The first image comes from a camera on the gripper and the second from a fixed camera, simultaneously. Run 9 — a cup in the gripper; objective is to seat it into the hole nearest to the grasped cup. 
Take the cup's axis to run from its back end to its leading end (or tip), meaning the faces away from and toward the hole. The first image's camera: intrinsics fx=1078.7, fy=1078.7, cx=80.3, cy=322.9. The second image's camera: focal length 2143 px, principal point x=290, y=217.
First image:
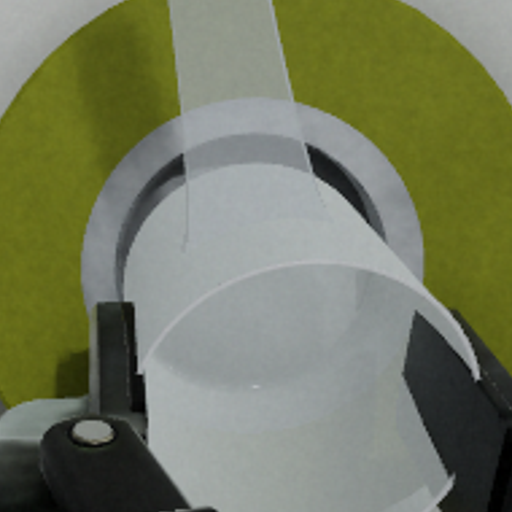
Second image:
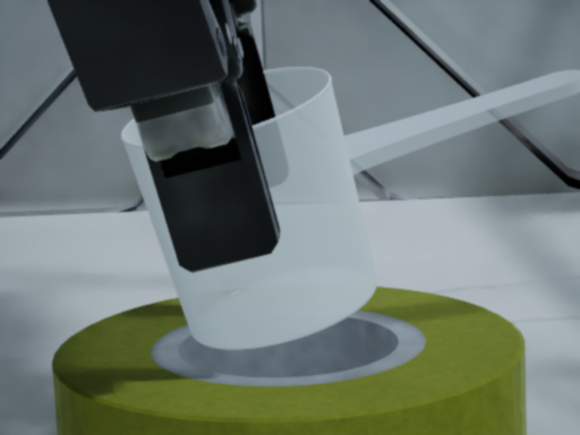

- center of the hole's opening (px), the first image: x=250, y=271
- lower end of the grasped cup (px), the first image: x=247, y=281
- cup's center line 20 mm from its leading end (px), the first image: x=266, y=331
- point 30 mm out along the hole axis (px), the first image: x=264, y=304
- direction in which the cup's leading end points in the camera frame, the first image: [-0.01, -0.43, 0.90]
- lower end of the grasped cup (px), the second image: x=285, y=308
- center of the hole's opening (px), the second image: x=288, y=344
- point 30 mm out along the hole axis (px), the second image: x=282, y=213
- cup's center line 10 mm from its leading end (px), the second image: x=273, y=268
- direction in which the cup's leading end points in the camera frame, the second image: [0.26, 0.92, 0.30]
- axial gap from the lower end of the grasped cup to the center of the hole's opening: 0.79 cm
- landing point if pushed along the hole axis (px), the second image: x=286, y=343
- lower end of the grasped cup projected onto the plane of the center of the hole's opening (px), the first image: x=244, y=273
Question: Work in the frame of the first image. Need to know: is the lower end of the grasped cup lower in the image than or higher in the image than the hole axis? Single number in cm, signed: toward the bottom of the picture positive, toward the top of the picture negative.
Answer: 0.04
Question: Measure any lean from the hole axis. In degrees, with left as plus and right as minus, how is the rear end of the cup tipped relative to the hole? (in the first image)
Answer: -5°
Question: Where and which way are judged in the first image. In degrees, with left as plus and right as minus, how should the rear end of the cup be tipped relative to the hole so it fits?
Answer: +5°
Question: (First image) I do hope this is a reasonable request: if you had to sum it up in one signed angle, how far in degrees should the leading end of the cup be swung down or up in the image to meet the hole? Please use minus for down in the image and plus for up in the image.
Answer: -13°
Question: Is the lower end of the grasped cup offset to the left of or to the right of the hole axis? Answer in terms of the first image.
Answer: left
